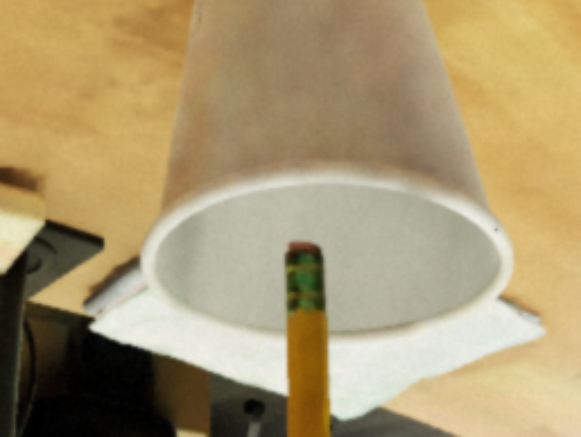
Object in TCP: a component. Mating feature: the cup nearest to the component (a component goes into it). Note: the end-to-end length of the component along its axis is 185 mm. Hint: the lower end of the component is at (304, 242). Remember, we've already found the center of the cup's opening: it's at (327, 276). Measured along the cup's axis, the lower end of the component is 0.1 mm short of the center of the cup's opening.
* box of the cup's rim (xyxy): [154, 184, 501, 340]
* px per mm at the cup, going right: 4.2
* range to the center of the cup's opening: 21.6 cm
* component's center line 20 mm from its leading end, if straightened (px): (306, 322)
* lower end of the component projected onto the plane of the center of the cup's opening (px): (304, 242)
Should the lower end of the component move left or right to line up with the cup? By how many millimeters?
5.0 mm right
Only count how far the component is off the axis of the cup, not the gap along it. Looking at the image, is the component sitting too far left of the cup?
Yes
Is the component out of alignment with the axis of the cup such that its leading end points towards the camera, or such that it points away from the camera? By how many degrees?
1 deg away
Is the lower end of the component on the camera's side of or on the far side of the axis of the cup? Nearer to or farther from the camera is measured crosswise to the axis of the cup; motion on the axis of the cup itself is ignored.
camera's side
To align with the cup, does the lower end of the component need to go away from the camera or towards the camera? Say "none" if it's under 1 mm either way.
away
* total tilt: 1 deg
